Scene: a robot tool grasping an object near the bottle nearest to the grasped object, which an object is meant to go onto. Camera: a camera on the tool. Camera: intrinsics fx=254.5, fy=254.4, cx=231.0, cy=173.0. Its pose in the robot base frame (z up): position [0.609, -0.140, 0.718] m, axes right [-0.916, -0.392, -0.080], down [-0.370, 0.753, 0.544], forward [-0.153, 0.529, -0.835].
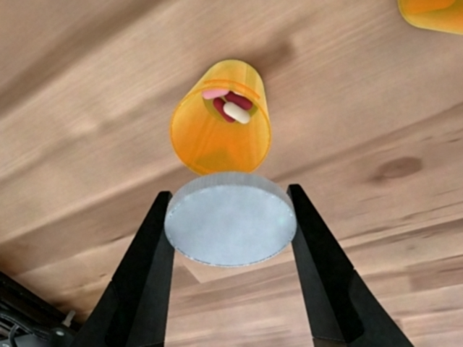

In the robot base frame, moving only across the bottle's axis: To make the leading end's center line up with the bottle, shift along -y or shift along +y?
-y

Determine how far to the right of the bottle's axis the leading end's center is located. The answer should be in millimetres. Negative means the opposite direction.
+9.7

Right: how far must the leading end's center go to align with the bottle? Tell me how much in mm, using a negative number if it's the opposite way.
-9.7

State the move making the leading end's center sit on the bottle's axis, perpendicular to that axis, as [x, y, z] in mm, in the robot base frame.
[14.0, -16.4, 0.0]

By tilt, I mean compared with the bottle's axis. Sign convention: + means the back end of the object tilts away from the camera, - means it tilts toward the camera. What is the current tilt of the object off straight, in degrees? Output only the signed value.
+6.2

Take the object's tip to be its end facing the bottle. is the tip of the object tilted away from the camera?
no

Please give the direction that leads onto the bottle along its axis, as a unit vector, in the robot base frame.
[0.00, 0.00, -1.00]

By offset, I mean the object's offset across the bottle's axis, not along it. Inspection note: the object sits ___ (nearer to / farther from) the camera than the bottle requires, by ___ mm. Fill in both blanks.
Farther from, 19.3 mm

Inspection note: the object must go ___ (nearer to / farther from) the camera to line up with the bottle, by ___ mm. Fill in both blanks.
Nearer to, 19.3 mm

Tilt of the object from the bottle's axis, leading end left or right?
Left

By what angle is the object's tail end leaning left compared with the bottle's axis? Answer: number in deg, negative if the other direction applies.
-6.6

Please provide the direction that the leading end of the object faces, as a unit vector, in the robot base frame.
[0.14, -0.08, -0.99]

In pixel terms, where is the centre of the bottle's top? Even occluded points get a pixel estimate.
[219, 138]

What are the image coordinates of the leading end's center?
[230, 218]

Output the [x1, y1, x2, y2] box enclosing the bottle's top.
[169, 86, 271, 180]

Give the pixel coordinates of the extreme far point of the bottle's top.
[213, 180]

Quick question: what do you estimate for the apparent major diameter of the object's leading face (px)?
127

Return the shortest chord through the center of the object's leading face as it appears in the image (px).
82

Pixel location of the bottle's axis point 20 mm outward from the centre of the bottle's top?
[212, 163]

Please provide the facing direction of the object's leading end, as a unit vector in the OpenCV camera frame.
[-0.02, -0.65, 0.76]

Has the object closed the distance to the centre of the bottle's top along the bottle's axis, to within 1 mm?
No

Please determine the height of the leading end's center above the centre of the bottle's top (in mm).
24.4

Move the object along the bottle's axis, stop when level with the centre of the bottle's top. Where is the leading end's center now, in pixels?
[235, 181]

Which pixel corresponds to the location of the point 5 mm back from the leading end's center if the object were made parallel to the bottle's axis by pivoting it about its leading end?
[229, 228]

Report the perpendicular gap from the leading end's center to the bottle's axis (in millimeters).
21.6

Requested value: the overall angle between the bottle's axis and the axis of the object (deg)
9.0
